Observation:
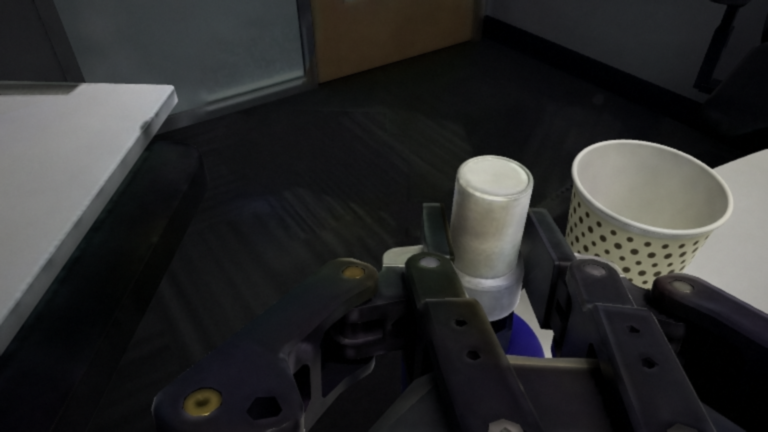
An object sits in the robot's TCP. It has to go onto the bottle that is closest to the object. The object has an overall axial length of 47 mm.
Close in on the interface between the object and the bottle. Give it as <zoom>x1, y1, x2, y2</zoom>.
<zoom>340, 90, 610, 360</zoom>
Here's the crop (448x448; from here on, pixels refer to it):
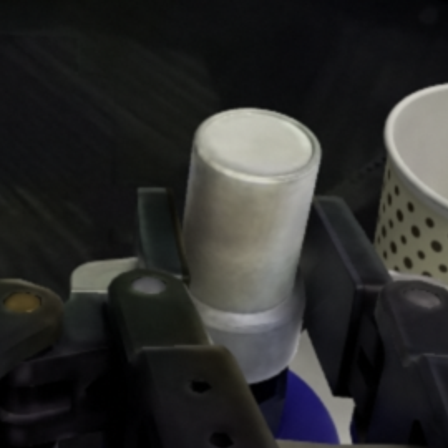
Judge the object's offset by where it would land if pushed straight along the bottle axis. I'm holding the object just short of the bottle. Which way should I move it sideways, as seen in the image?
Right.
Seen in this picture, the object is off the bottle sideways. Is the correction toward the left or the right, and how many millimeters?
Toward the right, 2 mm
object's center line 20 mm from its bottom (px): (237, 258)
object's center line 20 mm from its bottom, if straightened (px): (236, 257)
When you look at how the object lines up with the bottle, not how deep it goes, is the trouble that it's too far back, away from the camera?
Yes
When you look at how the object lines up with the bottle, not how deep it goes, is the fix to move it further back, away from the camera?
No
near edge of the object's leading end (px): (216, 384)
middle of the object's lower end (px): (225, 330)
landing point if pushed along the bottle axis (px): (223, 340)
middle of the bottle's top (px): (231, 369)
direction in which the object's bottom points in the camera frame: [-0.01, 0.77, 0.64]
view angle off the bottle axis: 41 deg
